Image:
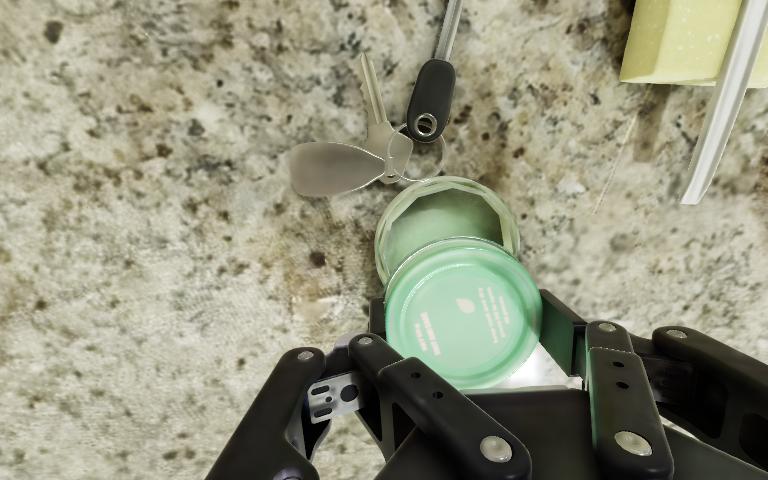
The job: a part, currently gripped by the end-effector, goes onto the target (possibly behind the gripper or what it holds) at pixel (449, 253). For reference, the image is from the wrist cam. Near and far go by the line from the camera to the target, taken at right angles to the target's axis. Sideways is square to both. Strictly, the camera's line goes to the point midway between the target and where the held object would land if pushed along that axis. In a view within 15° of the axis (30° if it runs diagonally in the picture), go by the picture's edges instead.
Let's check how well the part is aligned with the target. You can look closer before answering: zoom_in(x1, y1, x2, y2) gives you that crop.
zoom_in(320, 80, 660, 420)
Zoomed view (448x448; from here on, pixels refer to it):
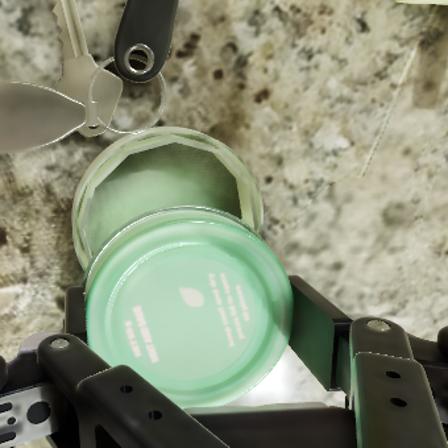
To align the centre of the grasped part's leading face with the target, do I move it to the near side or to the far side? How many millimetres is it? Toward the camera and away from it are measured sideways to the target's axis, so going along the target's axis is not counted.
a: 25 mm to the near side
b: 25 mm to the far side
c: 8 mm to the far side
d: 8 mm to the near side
a
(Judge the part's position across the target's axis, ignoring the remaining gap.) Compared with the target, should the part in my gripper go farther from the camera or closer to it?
It should go closer to the camera.
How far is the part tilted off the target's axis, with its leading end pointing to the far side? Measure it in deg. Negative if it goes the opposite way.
5
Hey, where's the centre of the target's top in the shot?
(170, 228)
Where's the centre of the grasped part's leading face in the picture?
(180, 302)
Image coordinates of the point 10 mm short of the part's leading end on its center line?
(186, 315)
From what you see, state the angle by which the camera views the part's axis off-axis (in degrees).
27
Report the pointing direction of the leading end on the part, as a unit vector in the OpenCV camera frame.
[-0.01, -0.23, 0.97]
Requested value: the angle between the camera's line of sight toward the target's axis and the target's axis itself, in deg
24
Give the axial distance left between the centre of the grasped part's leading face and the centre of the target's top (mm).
4
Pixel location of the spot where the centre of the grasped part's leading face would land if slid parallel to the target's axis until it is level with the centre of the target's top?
(177, 297)
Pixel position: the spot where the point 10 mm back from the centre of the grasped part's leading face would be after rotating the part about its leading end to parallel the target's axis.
(188, 317)
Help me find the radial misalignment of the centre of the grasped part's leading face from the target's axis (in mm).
27
